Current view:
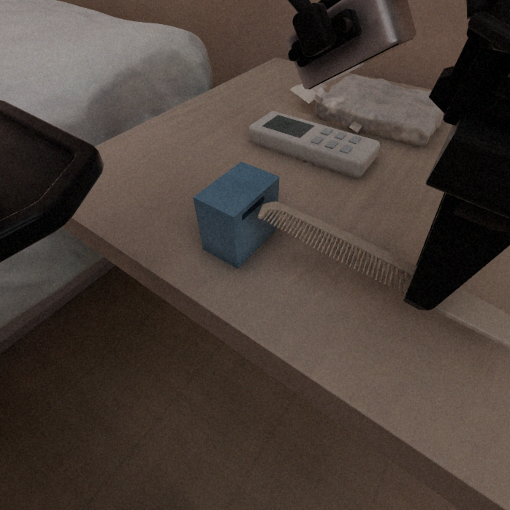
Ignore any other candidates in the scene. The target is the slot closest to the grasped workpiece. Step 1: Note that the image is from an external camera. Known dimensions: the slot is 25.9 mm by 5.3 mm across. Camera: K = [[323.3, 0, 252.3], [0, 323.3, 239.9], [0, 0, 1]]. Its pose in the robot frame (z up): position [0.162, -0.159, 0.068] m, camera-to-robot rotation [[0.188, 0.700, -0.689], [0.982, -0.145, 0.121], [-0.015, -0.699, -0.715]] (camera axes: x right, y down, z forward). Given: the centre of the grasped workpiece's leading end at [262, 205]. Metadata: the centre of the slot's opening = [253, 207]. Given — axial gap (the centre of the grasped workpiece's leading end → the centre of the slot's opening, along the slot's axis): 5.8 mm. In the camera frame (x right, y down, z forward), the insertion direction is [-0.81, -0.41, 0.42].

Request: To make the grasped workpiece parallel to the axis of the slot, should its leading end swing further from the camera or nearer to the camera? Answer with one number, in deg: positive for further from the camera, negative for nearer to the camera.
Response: 5.4
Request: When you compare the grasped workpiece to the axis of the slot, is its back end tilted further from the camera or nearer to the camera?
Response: further
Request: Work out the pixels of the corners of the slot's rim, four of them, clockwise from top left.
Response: [241, 215], [264, 195], [264, 201], [242, 221]
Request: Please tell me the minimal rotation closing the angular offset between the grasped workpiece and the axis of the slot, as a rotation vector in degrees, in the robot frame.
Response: [4, -4, -2]
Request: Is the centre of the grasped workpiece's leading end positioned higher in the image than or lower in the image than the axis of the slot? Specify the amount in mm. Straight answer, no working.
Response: 3.6 mm higher
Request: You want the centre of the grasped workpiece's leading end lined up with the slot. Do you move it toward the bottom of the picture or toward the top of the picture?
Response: down
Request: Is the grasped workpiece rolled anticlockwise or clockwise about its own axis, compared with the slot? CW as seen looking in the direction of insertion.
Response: clockwise
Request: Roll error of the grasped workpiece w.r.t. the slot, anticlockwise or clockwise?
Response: clockwise
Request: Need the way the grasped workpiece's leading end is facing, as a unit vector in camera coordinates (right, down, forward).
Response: [-0.82, -0.46, 0.33]
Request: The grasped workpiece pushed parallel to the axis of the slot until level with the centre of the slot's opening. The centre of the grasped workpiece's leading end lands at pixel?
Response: [255, 202]
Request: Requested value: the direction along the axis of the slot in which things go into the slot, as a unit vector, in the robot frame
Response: [-0.73, -0.68, 0.00]
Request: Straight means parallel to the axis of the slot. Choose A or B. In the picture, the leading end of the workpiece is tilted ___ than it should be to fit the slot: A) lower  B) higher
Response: B
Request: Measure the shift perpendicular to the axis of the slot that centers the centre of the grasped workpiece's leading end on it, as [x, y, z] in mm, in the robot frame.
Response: [1.4, -1.4, -3.1]
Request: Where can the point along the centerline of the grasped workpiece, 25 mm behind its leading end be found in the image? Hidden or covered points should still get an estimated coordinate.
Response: [294, 222]
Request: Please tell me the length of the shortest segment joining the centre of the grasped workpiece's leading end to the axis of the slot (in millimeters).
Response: 3.7
